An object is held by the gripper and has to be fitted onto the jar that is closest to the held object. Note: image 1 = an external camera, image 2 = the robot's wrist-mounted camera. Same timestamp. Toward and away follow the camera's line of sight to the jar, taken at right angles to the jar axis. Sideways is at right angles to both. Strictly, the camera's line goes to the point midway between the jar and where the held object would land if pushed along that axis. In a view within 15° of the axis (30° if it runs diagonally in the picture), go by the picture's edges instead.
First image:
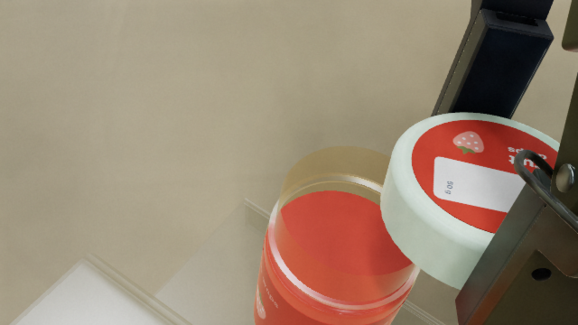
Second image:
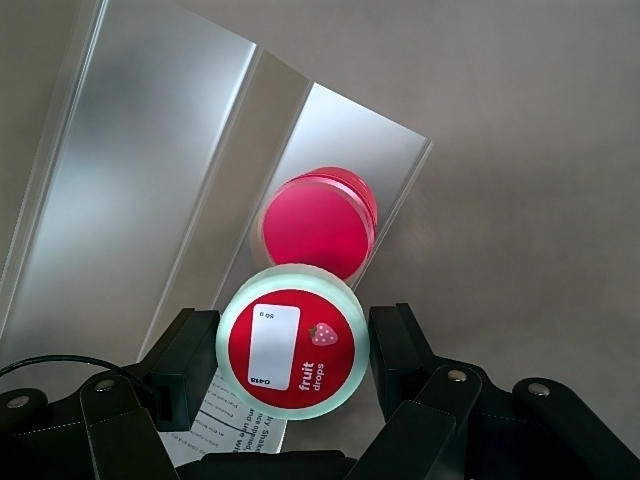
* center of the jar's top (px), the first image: [357, 204]
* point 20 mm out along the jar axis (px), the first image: [373, 162]
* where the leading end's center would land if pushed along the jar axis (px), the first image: [464, 235]
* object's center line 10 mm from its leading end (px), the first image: [487, 192]
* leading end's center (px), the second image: [295, 331]
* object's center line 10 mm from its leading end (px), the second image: [293, 342]
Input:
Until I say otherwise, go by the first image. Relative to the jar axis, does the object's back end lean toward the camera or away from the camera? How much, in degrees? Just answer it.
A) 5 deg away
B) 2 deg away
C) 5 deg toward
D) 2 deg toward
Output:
A
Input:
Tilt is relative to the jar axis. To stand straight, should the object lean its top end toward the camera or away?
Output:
toward
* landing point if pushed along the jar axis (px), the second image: [299, 321]
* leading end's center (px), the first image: [476, 217]
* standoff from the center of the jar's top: 9 mm
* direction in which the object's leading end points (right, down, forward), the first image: [-0.07, 0.74, 0.67]
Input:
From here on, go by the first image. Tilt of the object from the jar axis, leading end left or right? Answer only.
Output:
right
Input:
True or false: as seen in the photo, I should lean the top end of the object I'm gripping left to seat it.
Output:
False
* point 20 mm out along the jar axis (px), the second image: [298, 259]
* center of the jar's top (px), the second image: [307, 245]
